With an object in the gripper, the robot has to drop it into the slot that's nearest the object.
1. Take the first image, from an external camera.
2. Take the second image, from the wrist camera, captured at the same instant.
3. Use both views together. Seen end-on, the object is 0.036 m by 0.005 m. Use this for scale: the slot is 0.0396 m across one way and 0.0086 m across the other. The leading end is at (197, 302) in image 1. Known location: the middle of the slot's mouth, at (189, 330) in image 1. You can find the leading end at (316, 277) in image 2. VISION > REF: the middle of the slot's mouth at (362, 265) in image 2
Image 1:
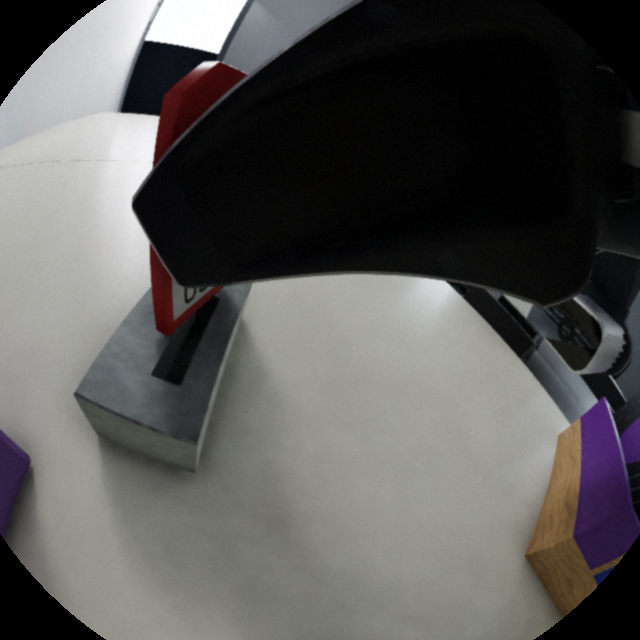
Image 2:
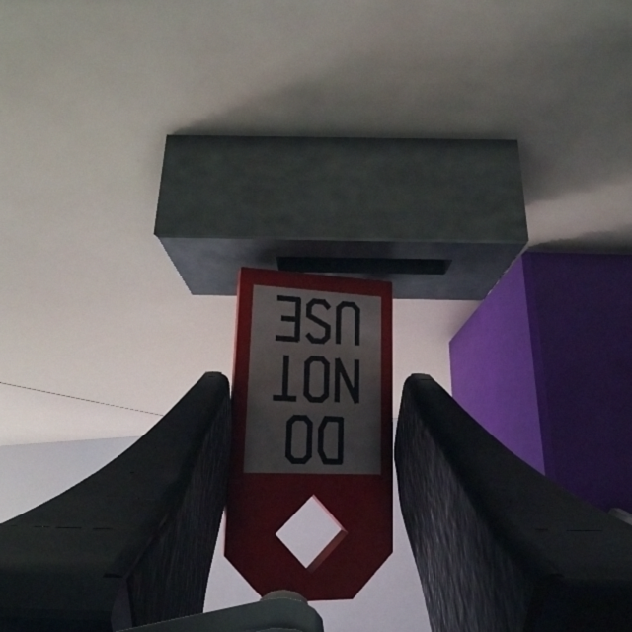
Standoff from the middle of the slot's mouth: 2.3 mm
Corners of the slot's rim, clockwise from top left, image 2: (276, 256), (453, 259), (445, 274), (278, 271)
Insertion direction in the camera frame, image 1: [-0.40, 0.72, 0.57]
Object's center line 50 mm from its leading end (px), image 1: (215, 141)

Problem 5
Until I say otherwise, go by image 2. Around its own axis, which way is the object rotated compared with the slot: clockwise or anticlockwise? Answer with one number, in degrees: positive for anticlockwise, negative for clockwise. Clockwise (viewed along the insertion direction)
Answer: -15

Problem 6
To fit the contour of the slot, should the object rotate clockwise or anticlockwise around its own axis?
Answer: Anticlockwise
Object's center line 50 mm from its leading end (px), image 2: (310, 501)
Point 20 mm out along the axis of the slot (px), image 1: (197, 275)
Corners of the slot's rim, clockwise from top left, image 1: (199, 290), (220, 298), (180, 386), (150, 375)

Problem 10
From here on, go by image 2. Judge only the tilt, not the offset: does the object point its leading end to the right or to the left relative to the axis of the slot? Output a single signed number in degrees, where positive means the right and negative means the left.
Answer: 1

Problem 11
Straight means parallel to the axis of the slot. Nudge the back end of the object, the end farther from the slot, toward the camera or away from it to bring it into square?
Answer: Toward the camera

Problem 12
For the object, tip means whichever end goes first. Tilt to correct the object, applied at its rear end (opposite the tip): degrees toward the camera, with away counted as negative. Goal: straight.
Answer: 7°

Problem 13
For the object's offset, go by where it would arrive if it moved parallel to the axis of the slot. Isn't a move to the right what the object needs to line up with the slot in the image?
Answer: Yes

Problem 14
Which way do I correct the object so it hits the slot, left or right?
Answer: right
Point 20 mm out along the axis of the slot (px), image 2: (363, 349)
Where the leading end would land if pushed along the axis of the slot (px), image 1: (196, 307)
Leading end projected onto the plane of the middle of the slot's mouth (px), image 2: (317, 268)

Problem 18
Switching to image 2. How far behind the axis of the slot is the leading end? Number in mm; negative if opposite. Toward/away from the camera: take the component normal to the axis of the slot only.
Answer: 1.5

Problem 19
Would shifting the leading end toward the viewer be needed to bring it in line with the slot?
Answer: Yes
